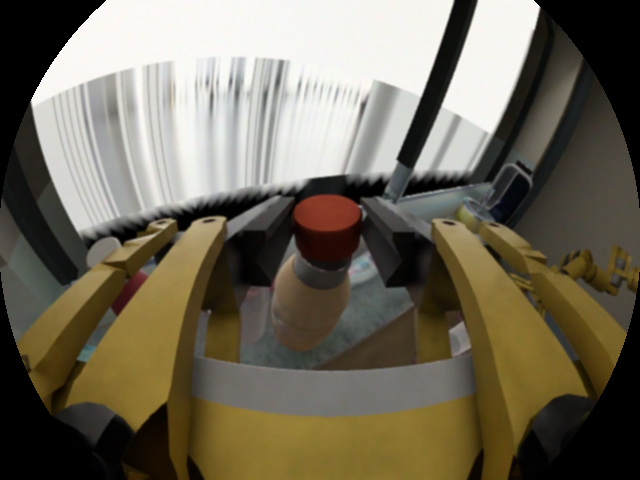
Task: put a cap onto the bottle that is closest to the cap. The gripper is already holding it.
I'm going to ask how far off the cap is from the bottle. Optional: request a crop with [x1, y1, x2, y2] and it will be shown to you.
[270, 190, 390, 310]
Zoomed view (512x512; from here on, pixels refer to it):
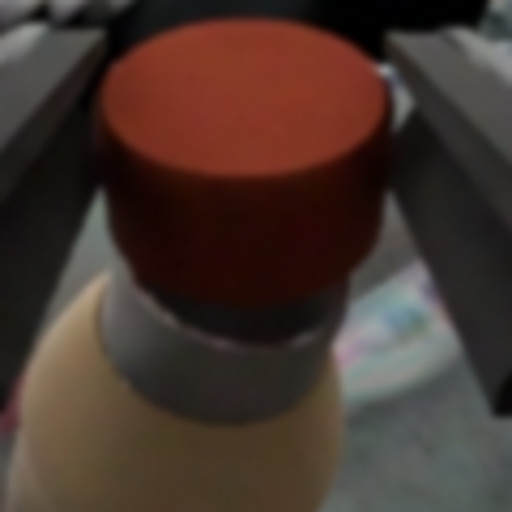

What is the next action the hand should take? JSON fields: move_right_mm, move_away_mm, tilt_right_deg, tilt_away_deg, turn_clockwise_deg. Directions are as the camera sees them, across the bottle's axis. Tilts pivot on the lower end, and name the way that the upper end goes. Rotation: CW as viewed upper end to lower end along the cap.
{"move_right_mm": 1.5, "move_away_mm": -3.8, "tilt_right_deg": 15, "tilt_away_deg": -1, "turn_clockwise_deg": 0}

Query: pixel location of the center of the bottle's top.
[238, 255]

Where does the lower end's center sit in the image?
[245, 205]

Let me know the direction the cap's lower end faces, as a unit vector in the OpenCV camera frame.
[0.03, 0.76, 0.65]
